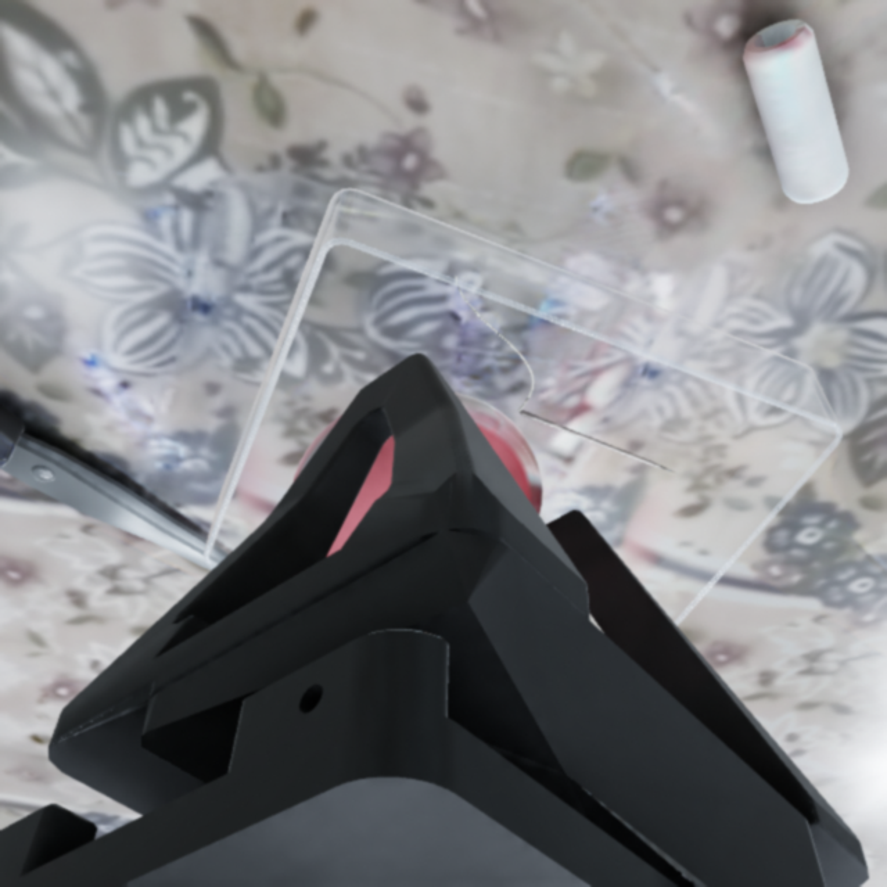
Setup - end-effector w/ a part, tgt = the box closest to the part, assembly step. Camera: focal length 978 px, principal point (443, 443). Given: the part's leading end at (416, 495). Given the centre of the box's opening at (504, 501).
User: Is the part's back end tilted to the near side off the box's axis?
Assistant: yes
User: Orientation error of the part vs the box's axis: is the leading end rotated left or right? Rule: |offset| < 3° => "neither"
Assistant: left
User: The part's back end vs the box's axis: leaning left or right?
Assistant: right
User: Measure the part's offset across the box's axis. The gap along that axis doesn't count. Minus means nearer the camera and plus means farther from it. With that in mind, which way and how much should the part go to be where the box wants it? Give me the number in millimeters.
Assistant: +7 mm
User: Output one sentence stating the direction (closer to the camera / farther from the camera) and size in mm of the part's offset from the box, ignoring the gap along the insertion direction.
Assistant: The part is 7 mm closer to the camera.
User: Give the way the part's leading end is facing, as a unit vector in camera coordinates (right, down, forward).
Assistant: [-0.16, -0.53, 0.83]
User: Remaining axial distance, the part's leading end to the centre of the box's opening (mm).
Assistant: 6 mm
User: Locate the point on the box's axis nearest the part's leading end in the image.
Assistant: (506, 522)
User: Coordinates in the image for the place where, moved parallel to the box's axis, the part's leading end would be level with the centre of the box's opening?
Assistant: (417, 474)
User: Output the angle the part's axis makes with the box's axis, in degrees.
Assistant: 12°
